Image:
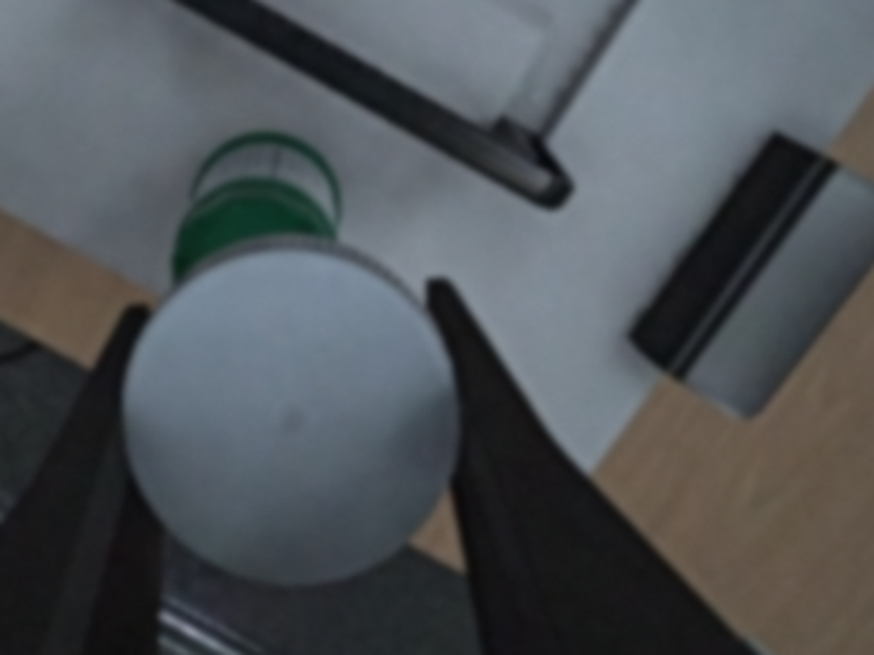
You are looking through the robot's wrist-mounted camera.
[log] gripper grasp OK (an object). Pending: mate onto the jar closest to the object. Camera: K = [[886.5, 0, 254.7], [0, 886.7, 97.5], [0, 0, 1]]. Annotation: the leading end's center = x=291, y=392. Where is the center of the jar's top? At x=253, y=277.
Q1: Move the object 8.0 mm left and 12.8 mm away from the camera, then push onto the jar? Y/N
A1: No. Swing the object's back end 10° away from the camera, pivoting on its leading end. Then make that move, and slide it straight on.
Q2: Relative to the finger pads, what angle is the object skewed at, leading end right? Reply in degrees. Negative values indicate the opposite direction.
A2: 1
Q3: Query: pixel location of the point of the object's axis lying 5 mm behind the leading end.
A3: x=289, y=406
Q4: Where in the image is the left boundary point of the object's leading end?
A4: x=136, y=370
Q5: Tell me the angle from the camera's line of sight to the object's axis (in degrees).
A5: 19
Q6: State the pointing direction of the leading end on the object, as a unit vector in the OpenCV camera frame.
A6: [0.08, -0.01, 1.00]
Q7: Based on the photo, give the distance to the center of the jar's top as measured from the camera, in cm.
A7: 18.7 cm
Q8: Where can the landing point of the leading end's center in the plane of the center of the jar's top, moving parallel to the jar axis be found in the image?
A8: x=299, y=223
